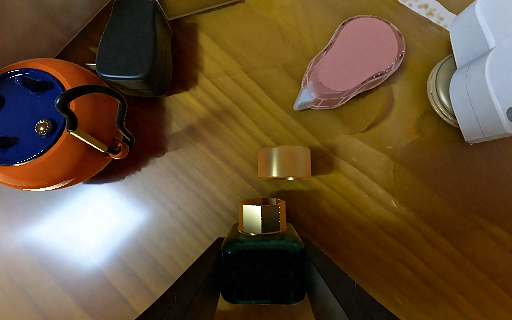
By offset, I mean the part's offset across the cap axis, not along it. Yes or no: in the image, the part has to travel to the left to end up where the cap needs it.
No

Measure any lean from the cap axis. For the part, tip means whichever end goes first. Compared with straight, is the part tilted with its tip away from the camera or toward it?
It's tilted with its tip toward the camera.

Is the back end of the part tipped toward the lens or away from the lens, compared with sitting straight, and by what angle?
Away from the lens, 4.1°

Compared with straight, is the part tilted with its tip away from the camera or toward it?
It's tilted with its tip toward the camera.
